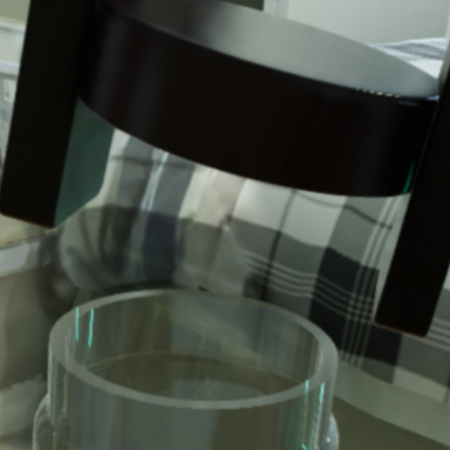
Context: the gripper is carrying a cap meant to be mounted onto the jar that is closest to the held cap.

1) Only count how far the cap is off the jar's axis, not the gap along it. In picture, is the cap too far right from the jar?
Yes
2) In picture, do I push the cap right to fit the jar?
No
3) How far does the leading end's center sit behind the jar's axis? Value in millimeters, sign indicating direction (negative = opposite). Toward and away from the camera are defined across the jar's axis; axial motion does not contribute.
+1
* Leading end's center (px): [256, 132]
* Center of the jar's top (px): [197, 342]
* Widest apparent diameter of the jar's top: 290 px
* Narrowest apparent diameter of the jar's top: 118 px
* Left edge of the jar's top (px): [50, 329]
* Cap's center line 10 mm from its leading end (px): [275, 55]
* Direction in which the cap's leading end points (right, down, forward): [-0.28, 0.89, 0.37]
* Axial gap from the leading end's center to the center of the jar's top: 29 mm
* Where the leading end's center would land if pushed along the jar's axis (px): [236, 341]
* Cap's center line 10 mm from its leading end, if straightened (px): [264, 53]
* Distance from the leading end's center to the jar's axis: 5 mm
